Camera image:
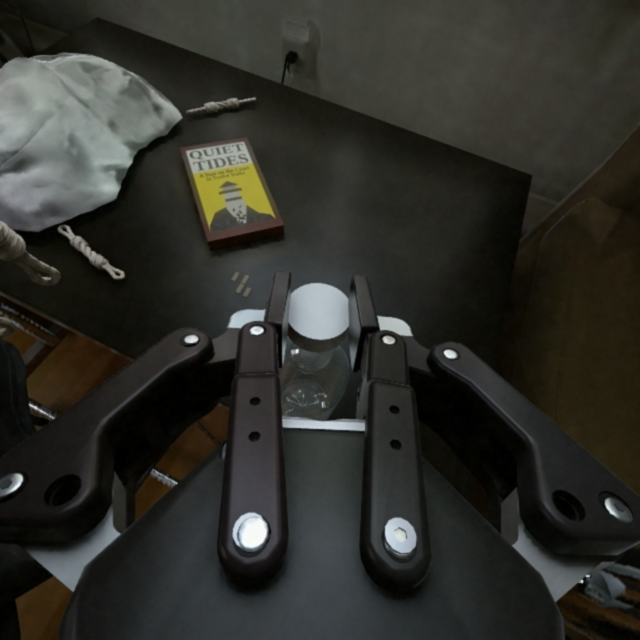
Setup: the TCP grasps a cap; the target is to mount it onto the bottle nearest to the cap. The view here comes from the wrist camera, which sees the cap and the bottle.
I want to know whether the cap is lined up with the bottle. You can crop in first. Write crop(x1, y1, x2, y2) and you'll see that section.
crop(240, 270, 400, 430)
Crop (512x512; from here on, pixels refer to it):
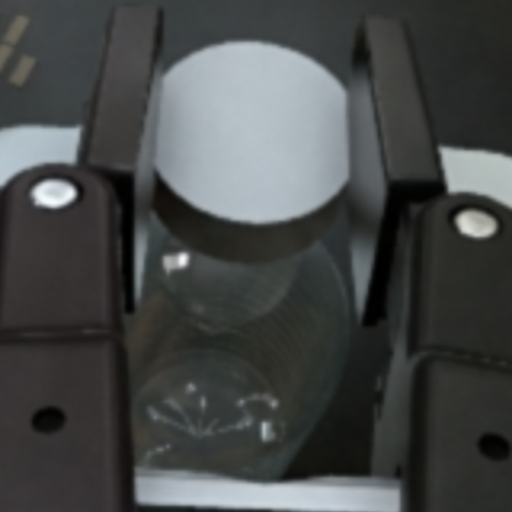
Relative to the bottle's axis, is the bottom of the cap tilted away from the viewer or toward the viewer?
toward
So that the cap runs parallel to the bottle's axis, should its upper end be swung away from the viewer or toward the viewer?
toward
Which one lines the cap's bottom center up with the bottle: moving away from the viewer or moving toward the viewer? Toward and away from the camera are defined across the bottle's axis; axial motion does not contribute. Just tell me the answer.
away
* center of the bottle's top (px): (232, 244)
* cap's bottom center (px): (245, 173)
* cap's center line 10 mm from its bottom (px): (251, 135)
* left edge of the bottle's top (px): (163, 233)
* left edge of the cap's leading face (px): (145, 156)
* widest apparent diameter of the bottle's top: 138 px
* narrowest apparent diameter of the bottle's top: 129 px
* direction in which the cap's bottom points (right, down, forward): [-0.09, 0.53, 0.84]
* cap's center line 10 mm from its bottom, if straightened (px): (250, 142)
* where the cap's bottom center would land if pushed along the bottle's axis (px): (229, 268)
